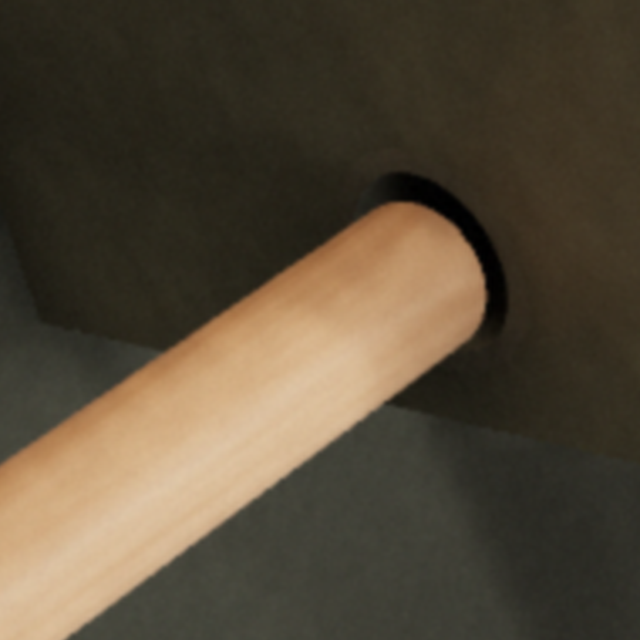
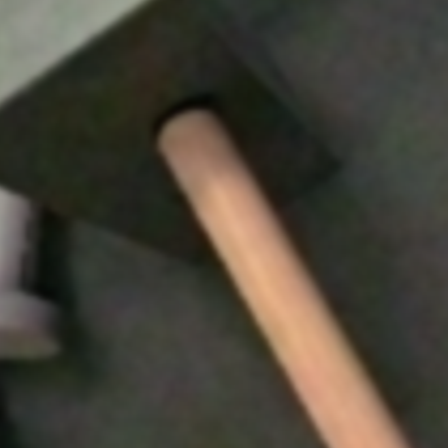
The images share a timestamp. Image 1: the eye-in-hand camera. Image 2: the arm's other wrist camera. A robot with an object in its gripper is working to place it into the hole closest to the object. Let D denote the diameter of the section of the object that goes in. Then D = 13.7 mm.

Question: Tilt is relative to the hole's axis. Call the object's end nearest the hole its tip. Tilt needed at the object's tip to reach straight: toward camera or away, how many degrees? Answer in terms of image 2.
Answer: Toward, 3°

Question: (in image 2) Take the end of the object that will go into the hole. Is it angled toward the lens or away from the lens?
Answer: Away from the lens

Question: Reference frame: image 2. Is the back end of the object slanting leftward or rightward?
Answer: It slants leftward.

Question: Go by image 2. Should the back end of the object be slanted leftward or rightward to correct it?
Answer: It should be slanted rightward.

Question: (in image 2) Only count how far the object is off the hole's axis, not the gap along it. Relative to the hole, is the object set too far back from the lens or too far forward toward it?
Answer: Too far forward toward the lens, 2.1 mm.
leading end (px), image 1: (431, 267)
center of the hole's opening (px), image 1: (429, 263)
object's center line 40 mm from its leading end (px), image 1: (106, 499)
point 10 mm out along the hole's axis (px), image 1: (351, 319)
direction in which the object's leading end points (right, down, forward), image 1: [0.71, -0.53, 0.47]
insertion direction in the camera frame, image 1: [0.73, -0.54, 0.41]
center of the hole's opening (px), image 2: (192, 121)
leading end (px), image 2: (187, 128)
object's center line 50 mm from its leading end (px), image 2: (302, 327)
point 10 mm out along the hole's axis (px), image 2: (216, 159)
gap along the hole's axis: 2.0 mm
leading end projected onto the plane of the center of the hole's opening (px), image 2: (182, 120)
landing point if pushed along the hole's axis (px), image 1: (447, 256)
